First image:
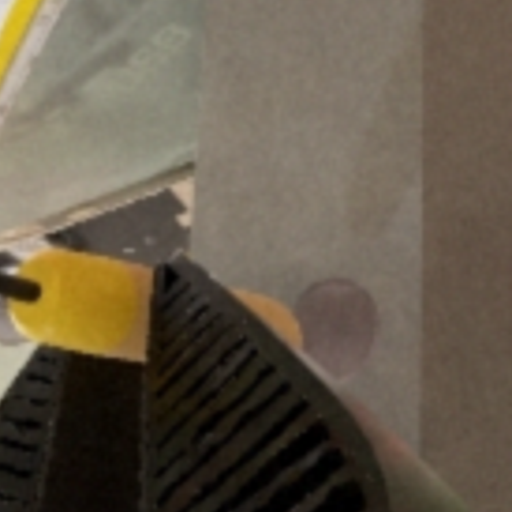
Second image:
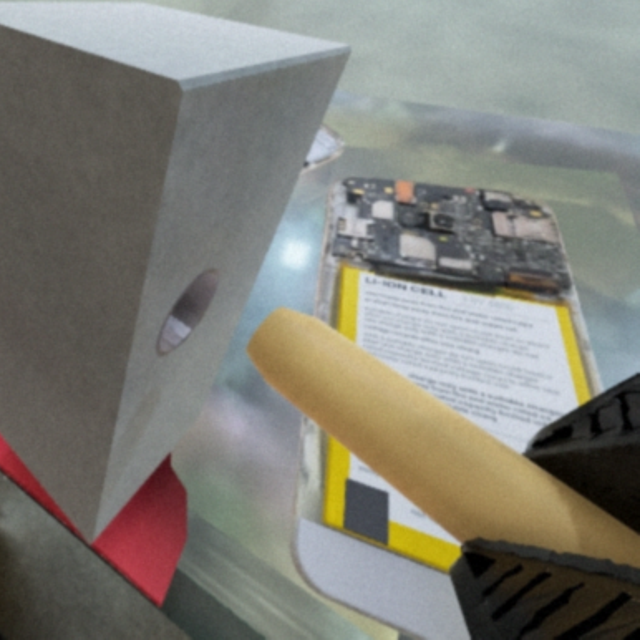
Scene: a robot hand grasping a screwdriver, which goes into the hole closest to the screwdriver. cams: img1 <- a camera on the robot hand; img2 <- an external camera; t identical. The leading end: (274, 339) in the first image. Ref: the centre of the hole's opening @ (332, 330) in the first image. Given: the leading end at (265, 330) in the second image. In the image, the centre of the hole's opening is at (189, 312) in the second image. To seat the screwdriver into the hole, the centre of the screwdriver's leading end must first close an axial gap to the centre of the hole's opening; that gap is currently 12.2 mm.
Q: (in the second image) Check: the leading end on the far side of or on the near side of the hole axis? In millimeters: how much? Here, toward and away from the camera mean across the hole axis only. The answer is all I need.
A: 0.9 mm to the far side
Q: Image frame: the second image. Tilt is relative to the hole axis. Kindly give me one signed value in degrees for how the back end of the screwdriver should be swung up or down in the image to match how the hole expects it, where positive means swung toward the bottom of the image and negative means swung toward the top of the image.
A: -5°
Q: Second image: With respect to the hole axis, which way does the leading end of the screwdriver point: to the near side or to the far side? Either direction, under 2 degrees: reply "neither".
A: Far side
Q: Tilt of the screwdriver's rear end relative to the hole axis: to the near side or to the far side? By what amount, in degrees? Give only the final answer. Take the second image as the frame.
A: 6 degrees to the near side
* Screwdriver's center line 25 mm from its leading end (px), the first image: (198, 324)
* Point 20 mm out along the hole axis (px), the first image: (268, 317)
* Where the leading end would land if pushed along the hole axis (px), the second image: (204, 292)
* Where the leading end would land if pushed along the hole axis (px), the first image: (313, 346)
